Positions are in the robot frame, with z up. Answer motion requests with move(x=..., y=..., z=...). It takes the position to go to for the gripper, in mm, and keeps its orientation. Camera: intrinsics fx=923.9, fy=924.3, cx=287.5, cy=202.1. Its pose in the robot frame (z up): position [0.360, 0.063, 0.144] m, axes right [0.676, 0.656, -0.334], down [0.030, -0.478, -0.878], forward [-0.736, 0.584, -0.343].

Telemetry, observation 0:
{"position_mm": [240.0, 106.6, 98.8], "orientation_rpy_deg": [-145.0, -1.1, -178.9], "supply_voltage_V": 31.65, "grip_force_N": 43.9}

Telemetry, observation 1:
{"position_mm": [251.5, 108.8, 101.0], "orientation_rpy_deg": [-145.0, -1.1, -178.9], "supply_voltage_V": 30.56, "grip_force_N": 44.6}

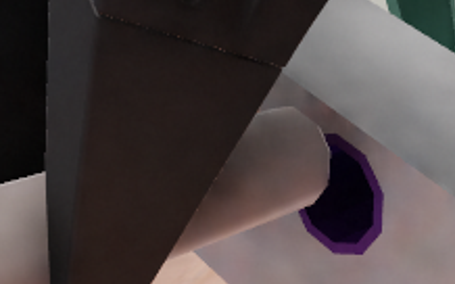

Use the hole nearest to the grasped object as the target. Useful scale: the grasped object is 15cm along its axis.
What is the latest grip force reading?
44.6 N
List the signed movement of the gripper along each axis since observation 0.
[11.5, 2.2, 2.2]
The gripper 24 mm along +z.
move(x=251.5, y=108.8, z=125.0)
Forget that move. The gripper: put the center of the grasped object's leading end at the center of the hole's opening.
move(x=250.9, y=112.8, z=91.0)
